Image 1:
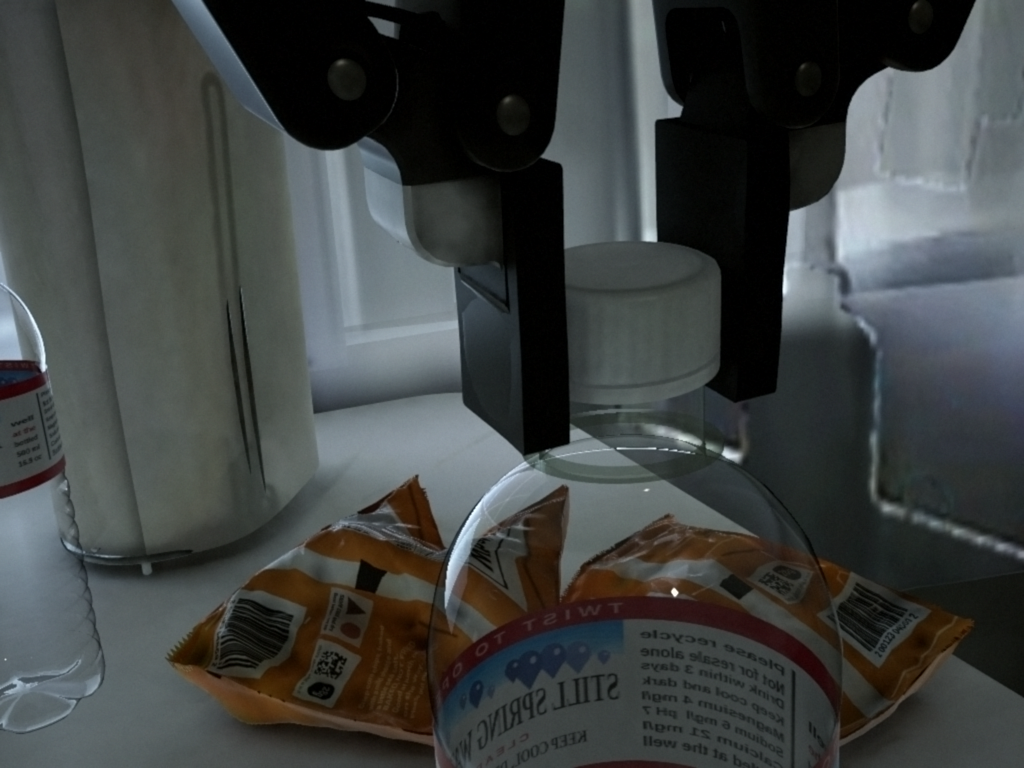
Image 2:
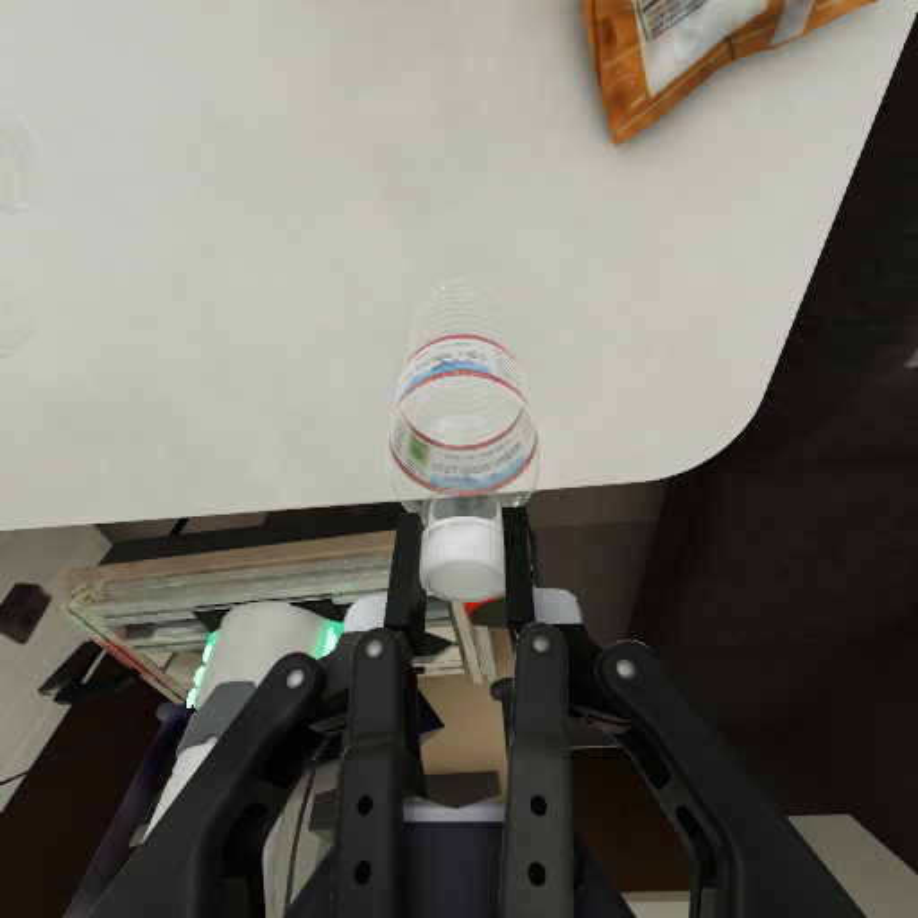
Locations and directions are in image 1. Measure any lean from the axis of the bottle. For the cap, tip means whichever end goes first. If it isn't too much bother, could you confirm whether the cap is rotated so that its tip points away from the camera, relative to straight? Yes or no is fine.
Yes
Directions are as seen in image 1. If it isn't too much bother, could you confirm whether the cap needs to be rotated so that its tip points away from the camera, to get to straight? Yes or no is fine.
No
